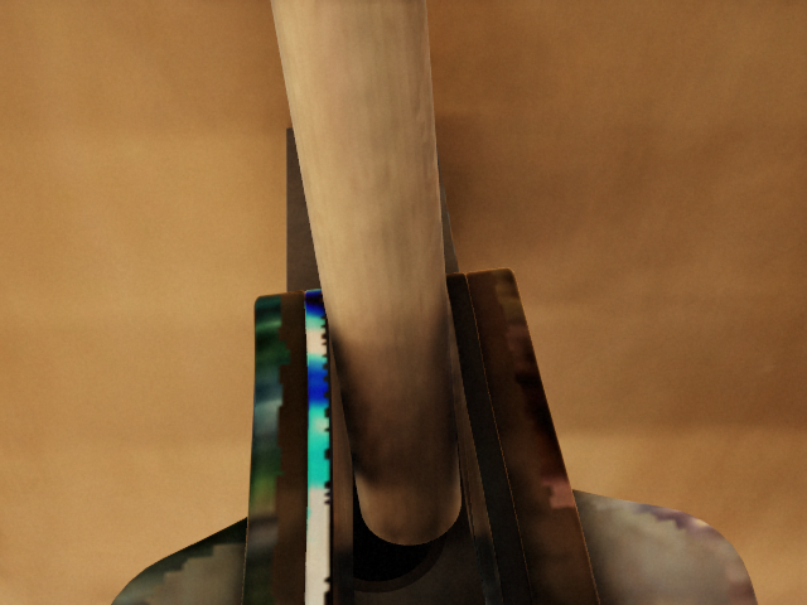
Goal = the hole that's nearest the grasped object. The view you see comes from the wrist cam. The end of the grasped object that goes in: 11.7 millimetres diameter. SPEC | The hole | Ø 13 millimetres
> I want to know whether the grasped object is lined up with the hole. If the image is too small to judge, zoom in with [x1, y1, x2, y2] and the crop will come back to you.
[180, 125, 660, 605]
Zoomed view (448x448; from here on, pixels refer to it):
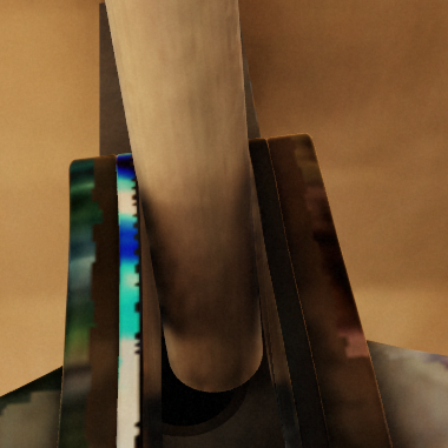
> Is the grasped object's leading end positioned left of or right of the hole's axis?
Right
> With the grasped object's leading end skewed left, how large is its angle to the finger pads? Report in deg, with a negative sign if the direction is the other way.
0
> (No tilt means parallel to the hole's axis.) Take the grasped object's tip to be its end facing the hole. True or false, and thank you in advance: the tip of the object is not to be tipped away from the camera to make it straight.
False
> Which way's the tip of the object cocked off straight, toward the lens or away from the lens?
Toward
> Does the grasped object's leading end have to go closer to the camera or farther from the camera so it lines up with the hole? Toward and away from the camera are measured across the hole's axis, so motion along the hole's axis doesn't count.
Closer
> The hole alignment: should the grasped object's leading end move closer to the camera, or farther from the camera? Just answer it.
Closer
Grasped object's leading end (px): (215, 356)
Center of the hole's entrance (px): (185, 376)
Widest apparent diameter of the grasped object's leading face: 94 px
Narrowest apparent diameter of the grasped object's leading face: 74 px
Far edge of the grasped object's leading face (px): (209, 321)
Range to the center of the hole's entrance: 11.0 cm
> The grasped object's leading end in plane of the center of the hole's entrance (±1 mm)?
Yes
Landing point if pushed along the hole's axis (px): (216, 360)
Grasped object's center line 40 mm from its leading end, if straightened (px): (185, 130)
